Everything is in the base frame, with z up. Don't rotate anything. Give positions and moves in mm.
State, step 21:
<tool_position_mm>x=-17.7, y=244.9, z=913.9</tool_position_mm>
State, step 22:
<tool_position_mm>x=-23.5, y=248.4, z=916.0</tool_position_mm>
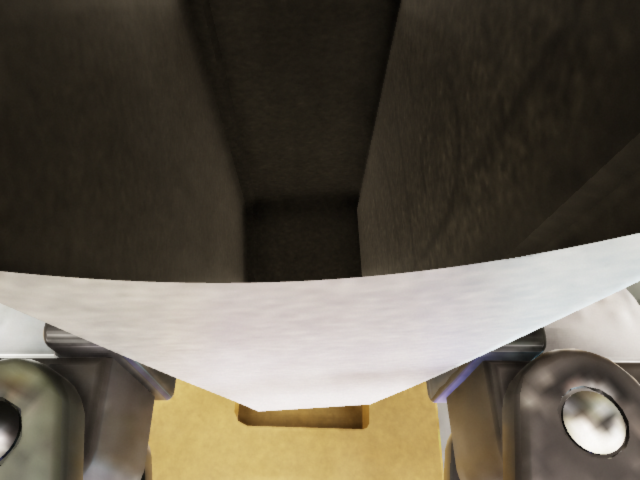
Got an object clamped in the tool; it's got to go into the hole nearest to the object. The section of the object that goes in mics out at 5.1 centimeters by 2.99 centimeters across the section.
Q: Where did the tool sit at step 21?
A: x=-17.7, y=244.9, z=913.9
